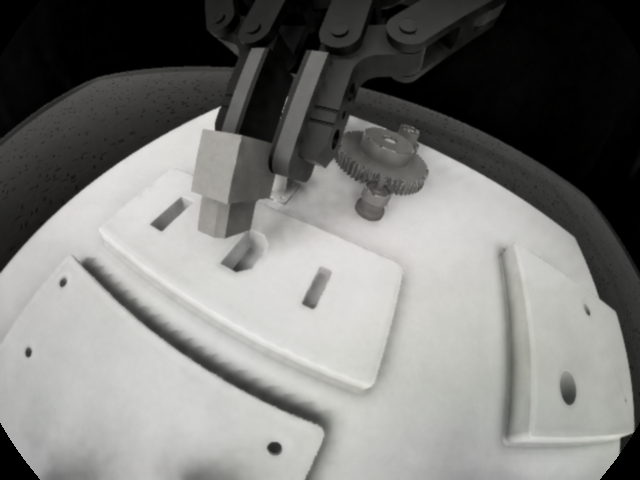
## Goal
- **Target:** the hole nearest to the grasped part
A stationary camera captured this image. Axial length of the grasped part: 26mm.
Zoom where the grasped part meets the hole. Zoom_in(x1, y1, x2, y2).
zoom_in(90, 150, 340, 400)
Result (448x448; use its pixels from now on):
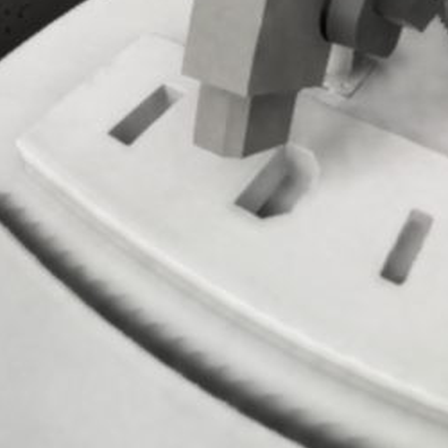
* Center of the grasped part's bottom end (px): (245, 142)
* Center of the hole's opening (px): (282, 180)
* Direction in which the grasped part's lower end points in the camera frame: [-0.26, 0.92, 0.29]
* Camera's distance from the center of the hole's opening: 8.9 cm
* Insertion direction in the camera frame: [-0.19, 0.65, 0.73]
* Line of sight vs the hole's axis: 38°
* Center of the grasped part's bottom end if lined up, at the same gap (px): (280, 118)
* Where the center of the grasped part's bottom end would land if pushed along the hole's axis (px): (253, 203)
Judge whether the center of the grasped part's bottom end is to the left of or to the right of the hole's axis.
Left
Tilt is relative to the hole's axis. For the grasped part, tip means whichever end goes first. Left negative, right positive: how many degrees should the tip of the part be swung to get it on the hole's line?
13°
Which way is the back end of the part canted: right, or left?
It's canted right.
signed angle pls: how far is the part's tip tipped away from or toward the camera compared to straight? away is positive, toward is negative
-28°
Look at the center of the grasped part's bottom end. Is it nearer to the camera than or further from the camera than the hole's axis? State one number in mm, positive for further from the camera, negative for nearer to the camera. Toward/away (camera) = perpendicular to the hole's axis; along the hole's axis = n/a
-5
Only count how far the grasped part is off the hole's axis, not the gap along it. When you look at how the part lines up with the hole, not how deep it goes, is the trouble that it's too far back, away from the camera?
No
